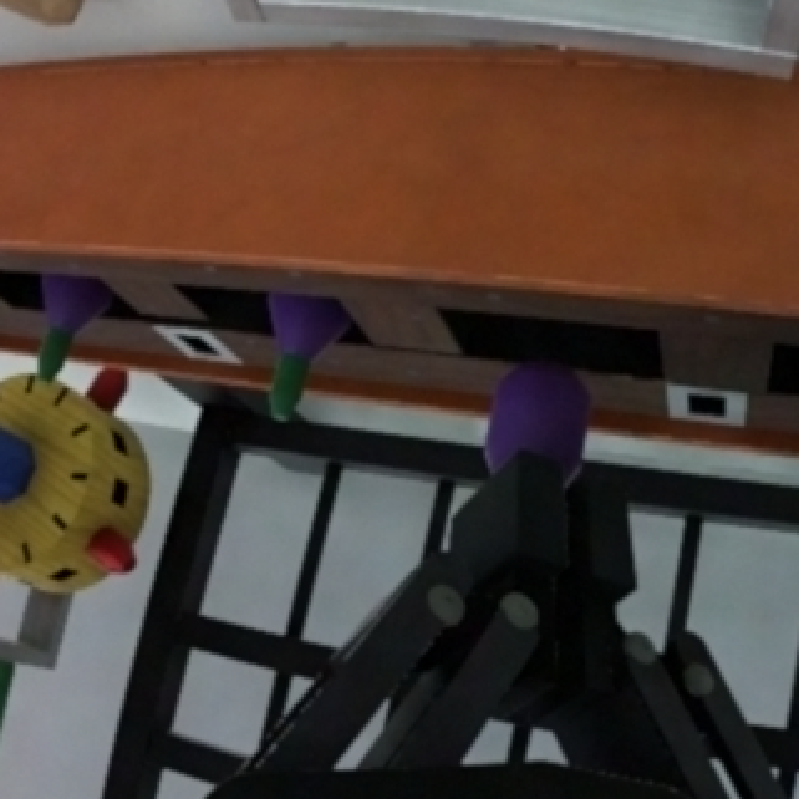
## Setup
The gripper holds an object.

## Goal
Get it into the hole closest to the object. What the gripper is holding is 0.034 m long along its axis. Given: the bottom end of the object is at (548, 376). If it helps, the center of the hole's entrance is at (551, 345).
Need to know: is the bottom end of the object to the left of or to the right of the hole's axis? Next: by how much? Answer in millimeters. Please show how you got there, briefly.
Leading end at (548, 376), hole at (551, 345)
Gap along the axis ≈ 6.4 mm
Pushed straight in, it lands at (555, 339)
Its miss has a component of 2.8 px to the right
Scale that way ≈ 6.17 px/mm
Offset = 2.8 / 6.17 = 0.5 mm
=> 0.5 mm right
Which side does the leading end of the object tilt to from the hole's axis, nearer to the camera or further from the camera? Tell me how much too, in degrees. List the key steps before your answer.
If it were straight, the object would be seen about 70° from end-on
It's seen about 63° from end-on
Its rear end leans 70 - 63 = 7° nearer to the camera, so its leading end points further from the camera
=> 7° further
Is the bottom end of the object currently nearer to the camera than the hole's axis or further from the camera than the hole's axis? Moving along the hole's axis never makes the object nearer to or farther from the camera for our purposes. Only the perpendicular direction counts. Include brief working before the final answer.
Leading end at (548, 376), hole at (551, 345)
Gap along the axis ≈ 6.4 mm
Pushed straight in, it lands at (555, 339)
Its miss has a component of 7.1 px nearer to the camera
Scale that way ≈ 2.29 px/mm
Offset = 7.1 / 2.29 = 3.1 mm
=> nearer
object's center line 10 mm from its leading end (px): (537, 432)
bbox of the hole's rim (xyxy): [427, 305, 665, 383]
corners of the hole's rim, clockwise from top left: (427, 305), (659, 330), (665, 383), (460, 359)
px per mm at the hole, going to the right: 6.1
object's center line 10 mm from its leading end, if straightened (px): (536, 435)
